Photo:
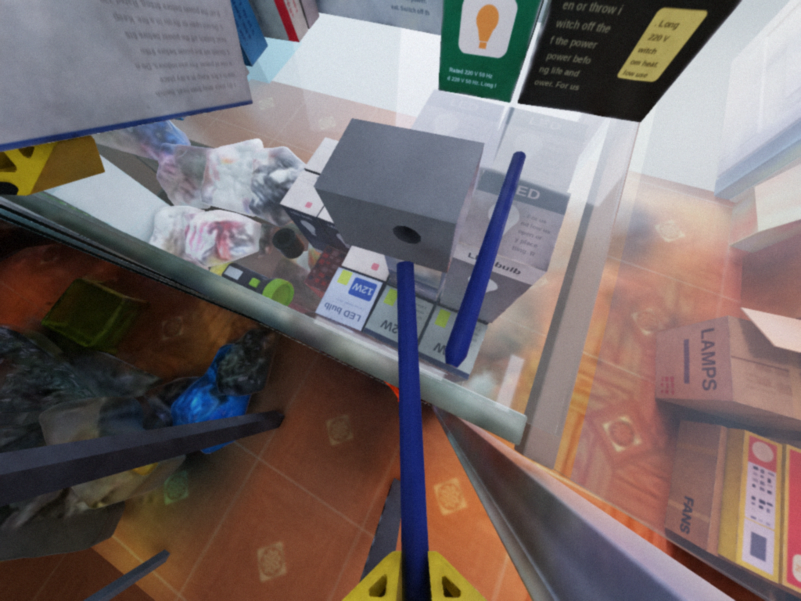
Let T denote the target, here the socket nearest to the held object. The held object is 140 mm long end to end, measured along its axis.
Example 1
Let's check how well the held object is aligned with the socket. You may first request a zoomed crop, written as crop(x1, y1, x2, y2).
crop(340, 200, 490, 350)
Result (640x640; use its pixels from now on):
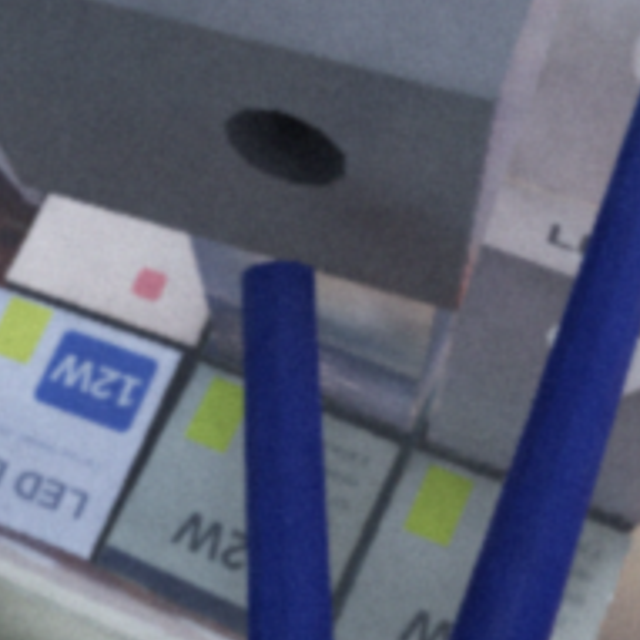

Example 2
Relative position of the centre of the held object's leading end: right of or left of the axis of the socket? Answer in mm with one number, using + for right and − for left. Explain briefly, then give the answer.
Leading end at [278, 273], socket at [284, 149]
Gap along the axis ≈ 13.3 mm
Pushed straight in, it lands at [320, 169]
Its miss has a component of 40.4 px right
Scale that way ≈ 9.2 px/mm
Offset = 40.4 / 9.2 = 4.4 mm
=> 4.4

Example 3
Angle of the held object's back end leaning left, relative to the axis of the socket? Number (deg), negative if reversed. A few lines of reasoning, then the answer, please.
Leading end at [278, 273]
30 mm back along its center line: [288, 556]
If it were straight, that would be at [174, 534]
The difference has a component of 114.8 px right
At about 10.02 px/mm, that's 114.8 / 10.02 = 11.5 mm
Its back end leans asin(11.5 / 30) = 23° that way, so its leading end points left
=> -23
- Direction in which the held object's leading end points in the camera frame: [-0.03, -0.98, 0.21]
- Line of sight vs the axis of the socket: 61°
